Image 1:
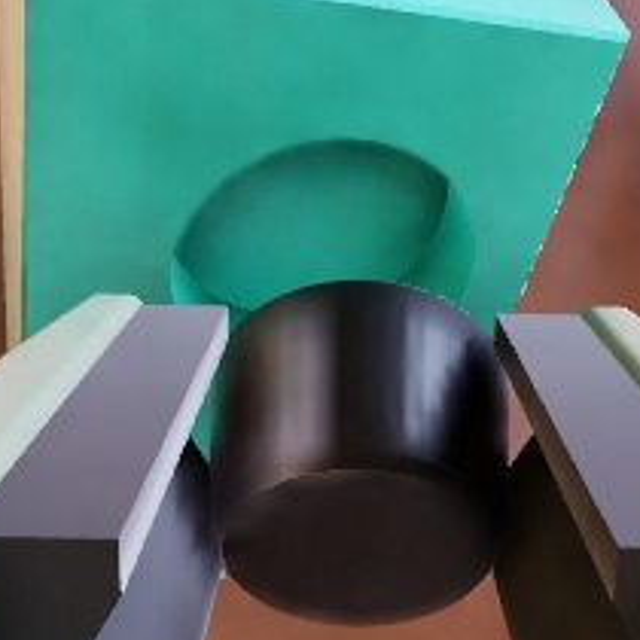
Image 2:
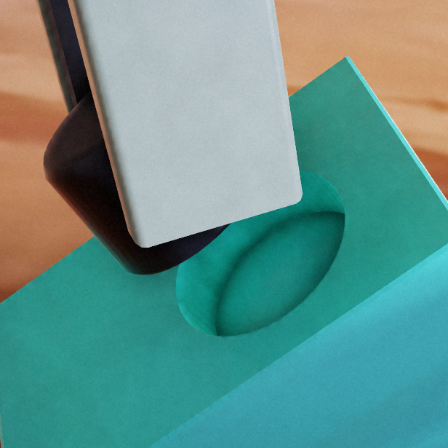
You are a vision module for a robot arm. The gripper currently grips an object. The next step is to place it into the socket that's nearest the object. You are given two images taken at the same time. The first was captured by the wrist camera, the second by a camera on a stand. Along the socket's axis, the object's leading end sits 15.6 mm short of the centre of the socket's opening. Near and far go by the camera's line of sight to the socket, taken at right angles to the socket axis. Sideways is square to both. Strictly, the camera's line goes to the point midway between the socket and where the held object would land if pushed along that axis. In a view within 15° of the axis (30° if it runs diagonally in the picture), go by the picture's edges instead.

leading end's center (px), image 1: (360, 390)
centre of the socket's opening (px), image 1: (327, 272)
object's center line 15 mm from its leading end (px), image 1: (359, 513)
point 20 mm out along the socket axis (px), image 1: (365, 409)
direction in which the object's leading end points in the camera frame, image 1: [-0.02, -0.76, 0.65]
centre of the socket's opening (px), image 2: (257, 249)
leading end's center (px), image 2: (193, 202)
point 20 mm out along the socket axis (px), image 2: (185, 174)
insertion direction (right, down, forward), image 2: [0.47, 0.55, 0.69]
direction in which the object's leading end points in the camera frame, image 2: [0.57, 0.63, 0.53]
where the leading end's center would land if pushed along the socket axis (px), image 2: (249, 259)
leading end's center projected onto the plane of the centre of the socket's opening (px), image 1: (331, 287)
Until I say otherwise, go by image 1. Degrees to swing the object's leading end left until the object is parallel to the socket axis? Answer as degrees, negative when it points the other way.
11.5
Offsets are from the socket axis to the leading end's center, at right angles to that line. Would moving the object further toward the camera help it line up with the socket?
Yes
